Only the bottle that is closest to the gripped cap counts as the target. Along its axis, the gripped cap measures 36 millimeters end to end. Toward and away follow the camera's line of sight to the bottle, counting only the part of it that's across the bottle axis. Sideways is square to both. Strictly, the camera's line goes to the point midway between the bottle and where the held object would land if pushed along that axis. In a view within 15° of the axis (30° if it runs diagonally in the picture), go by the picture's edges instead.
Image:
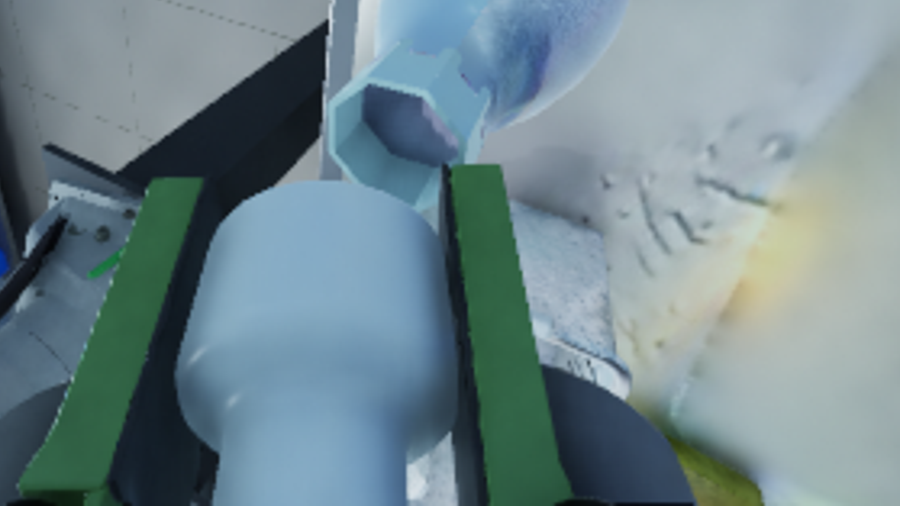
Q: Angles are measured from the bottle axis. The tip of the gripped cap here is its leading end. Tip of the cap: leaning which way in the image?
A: Left
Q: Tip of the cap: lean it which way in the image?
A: Right
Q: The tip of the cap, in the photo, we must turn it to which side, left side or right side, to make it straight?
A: right
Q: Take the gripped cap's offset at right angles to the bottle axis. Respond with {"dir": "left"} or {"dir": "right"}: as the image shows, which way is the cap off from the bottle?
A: {"dir": "right"}
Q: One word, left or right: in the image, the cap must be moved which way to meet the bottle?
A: left
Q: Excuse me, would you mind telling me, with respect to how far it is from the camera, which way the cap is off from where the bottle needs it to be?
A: Too far from the camera
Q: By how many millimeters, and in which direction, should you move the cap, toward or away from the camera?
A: 2.8 mm toward the camera
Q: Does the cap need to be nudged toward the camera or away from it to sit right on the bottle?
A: Toward it
